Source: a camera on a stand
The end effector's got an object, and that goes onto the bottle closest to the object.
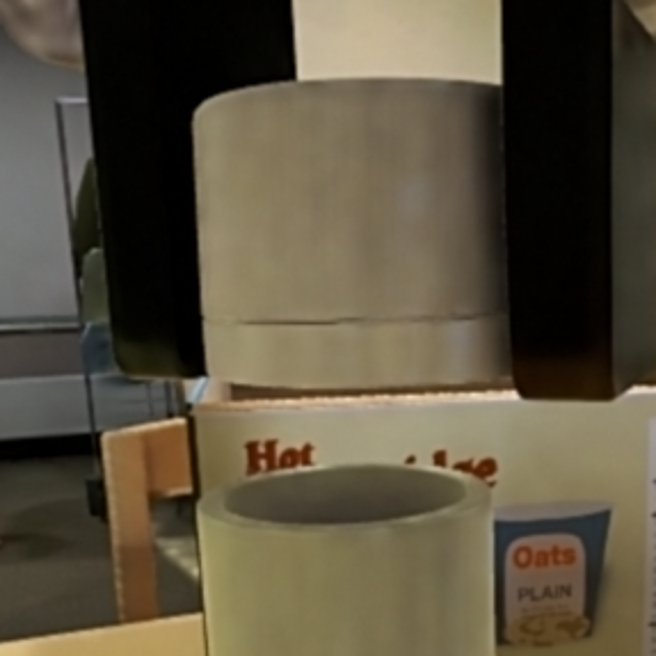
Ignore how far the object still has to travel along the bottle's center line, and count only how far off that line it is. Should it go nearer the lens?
Yes

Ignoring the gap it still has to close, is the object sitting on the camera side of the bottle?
No

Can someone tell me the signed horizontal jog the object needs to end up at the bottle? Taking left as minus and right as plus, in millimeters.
-4.3 mm

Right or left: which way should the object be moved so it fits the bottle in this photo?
left

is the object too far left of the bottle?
no
